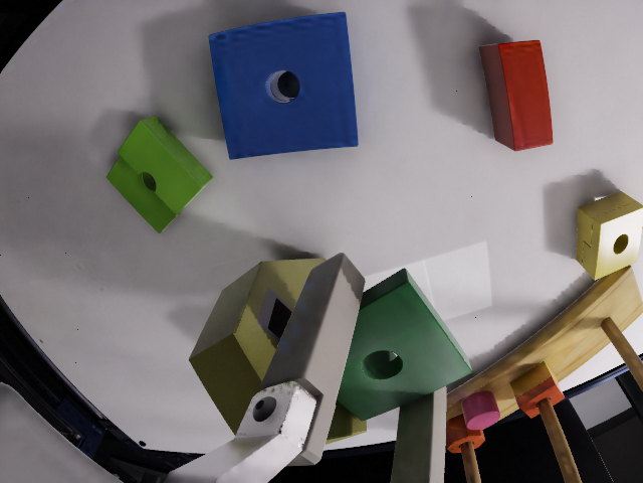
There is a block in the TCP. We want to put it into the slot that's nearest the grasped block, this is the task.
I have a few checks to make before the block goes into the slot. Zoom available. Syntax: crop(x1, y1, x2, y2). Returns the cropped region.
crop(200, 213, 470, 483)
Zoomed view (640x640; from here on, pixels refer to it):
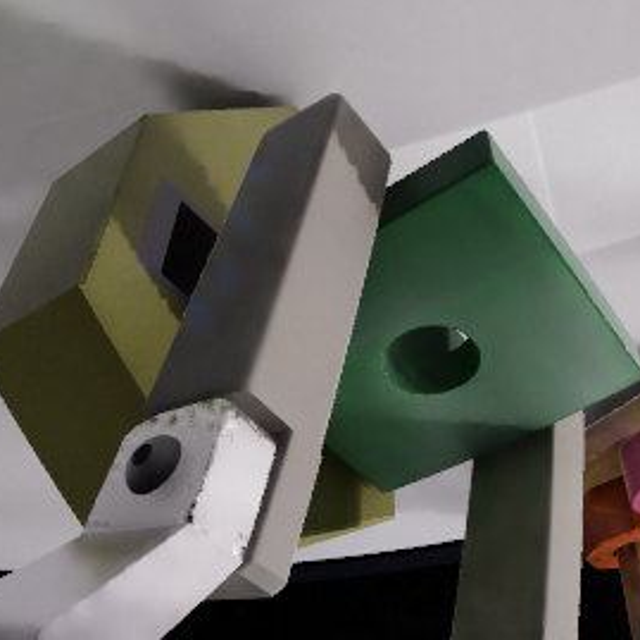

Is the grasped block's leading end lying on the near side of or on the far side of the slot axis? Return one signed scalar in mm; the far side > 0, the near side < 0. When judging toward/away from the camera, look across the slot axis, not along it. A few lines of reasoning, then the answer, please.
Leading end at (301, 384), slot at (273, 324)
Gap along the axis ≈ 1.9 mm
Pushed straight in, it lands at (294, 387)
Its miss has a component of 8.9 px to the near side
Scale that way ≈ 2.56 px/mm
Offset = 8.9 / 2.56 = 3.5 mm
Answer: -3.5

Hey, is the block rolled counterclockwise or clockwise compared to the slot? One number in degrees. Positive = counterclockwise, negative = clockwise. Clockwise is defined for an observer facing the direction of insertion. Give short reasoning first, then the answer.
Across its leading end, its midline runs from (203, 290) to (384, 458)
Matched to the slot, that would run from (201, 299) to (384, 449)
So it's rolled about 5° clockwise
Answer: -5

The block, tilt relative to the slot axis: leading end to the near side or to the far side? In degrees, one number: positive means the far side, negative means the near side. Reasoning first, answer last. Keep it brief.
If it were straight, the block would be seen about 59° from end-on
It's seen about 60° from end-on
Its tail end leans 60 - 59 = 1° to the far side, so its leading end points to the near side
Answer: -1

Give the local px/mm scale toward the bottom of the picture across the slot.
4.8

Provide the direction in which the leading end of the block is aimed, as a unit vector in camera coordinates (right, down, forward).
[-0.78, 0.53, 0.33]
